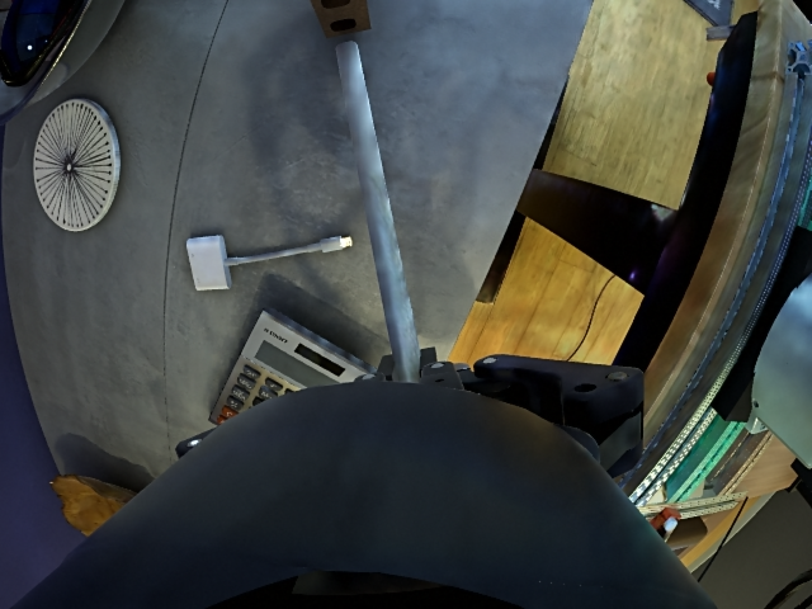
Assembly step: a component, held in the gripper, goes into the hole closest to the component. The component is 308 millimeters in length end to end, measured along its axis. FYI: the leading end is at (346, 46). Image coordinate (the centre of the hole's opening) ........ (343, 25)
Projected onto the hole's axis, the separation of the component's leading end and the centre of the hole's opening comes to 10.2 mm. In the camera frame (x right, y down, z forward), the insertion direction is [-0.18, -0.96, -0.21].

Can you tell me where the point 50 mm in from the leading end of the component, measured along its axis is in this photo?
(362, 129)

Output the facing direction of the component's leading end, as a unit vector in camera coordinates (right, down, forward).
[-0.20, -0.98, -0.06]

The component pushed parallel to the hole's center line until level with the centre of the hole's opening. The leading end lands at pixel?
(343, 30)

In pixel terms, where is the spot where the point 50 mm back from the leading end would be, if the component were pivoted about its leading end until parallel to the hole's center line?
(362, 134)

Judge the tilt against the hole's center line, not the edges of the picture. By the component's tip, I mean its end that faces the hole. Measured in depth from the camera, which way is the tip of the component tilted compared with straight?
Away from the camera

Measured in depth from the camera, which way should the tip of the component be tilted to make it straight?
Toward the camera

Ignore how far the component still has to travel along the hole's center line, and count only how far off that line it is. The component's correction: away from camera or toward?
Toward the camera.

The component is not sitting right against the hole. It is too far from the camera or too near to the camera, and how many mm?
Too far from the camera, by 5 mm.

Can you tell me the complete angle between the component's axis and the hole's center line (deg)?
8.8°
